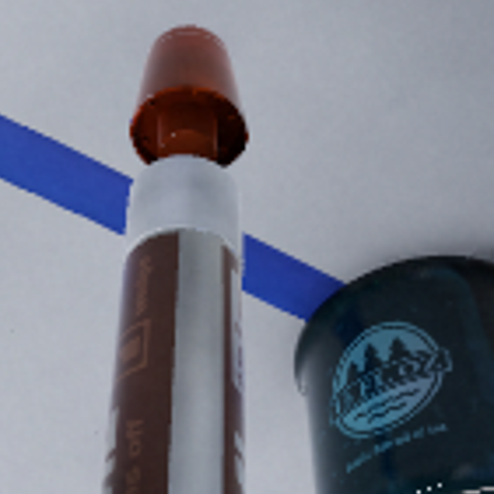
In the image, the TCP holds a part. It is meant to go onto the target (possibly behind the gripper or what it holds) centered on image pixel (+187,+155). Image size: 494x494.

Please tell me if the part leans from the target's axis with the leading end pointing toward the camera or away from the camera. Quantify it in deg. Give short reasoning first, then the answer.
Leading end at x=185, y=198
50 mm back along its center line: x=174, y=466
If it were straight, that would be at x=179, y=463
The difference has a component of 3.1 px away from the camera
At about 4.59 px/mm, that's 3.1 / 4.59 = 0.7 mm
Its back end leans asin(0.7 / 50) = 1° that way, so its leading end points toward the camera
Answer: Toward, 1°
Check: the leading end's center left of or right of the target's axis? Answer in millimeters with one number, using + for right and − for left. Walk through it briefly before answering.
Leading end at x=185, y=198, target at x=187, y=155
Gap along the axis ≈ 0.7 mm
Pushed straight on, it lands at x=185, y=196
Its miss has a component of 1.0 px left
Scale that way ≈ 6.4 px/mm
Offset = 1.0 / 6.4 = 0.2 mm
Answer: -0.2
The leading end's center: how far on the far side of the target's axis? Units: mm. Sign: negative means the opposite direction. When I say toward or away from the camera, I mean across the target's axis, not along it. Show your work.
Leading end at x=185, y=198, target at x=187, y=155
Gap along the axis ≈ 0.7 mm
Pushed straight on, it lands at x=185, y=196
Its miss has a component of 41.2 px away from the camera
Scale that way ≈ 5.04 px/mm
Offset = 41.2 / 5.04 = 8.2 mm
Answer: 8.2
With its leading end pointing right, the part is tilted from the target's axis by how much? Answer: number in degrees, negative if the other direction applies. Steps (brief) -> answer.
Leading end at x=185, y=198
50 mm back along its center line: x=174, y=466
If it were straight, that would be at x=179, y=463
The difference has a component of 5.2 px left
At about 8.27 px/mm, that's 5.2 / 8.27 = 0.6 mm
Its back end leans asin(0.6 / 50) = 1° that way, so its leading end points right
Answer: 1
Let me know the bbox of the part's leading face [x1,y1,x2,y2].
[129, 154, 241, 239]
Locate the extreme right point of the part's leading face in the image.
x=241, y=200
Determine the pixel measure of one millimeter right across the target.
6.5
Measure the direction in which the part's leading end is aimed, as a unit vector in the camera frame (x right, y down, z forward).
[0.04, -0.70, 0.71]
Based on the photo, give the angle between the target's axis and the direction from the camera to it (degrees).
37°
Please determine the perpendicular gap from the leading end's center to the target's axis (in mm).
8.2 mm
